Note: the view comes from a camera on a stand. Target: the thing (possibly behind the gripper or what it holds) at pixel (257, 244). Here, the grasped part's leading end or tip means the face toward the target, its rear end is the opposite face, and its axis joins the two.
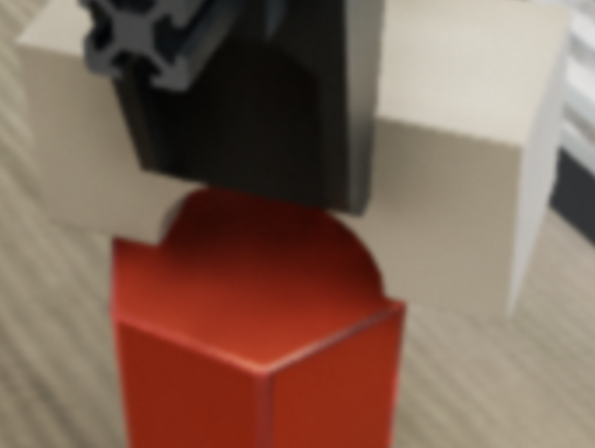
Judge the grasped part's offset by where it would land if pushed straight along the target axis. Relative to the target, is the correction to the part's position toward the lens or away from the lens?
Toward the lens
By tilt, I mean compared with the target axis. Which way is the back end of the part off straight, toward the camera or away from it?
Away from the camera, by 5°.
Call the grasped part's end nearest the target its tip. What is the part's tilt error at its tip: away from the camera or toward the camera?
The tip is off by 5° toward the camera.
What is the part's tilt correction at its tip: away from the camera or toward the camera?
The tip needs 5° away from the camera.
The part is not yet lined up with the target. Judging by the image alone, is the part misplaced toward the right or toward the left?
Toward the right
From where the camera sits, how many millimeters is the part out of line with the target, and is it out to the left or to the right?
6 mm, to the right
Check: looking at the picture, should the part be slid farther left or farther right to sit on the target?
Farther left
